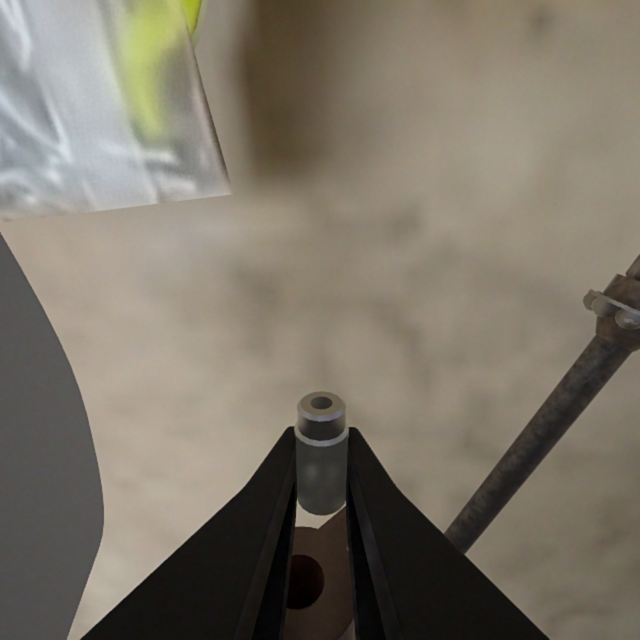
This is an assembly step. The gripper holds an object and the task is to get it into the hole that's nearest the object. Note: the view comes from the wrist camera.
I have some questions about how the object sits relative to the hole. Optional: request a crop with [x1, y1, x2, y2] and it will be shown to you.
[140, 300, 450, 610]
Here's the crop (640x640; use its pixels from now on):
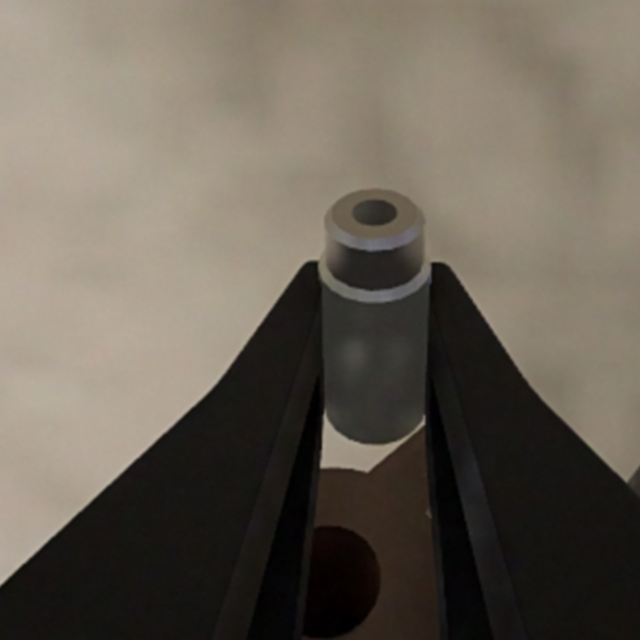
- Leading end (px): [375, 410]
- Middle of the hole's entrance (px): [325, 578]
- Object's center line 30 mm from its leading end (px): [374, 238]
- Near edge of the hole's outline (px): [325, 639]
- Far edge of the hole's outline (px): [326, 525]
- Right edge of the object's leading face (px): [423, 407]
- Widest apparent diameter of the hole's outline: 117 px
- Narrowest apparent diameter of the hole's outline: 108 px
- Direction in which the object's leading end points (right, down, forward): [0.00, 0.93, 0.36]
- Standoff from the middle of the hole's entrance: 28.8 mm
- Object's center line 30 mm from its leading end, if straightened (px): [373, 233]
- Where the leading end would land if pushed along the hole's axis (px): [376, 552]
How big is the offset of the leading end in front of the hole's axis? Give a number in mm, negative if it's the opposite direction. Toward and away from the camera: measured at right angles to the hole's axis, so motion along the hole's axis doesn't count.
-3.5
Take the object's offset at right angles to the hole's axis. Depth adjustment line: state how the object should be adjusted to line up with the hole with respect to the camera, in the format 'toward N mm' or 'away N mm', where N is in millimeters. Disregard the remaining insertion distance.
toward 3.5 mm
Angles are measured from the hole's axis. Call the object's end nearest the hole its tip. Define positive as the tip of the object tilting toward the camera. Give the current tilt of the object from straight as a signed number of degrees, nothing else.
-2
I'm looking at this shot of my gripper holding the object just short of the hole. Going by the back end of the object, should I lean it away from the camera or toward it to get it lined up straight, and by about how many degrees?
Away from the camera, 2°
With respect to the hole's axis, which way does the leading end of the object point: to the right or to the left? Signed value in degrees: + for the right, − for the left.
0
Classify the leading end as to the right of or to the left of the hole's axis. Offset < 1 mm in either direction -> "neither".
Right
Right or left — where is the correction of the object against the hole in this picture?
Left
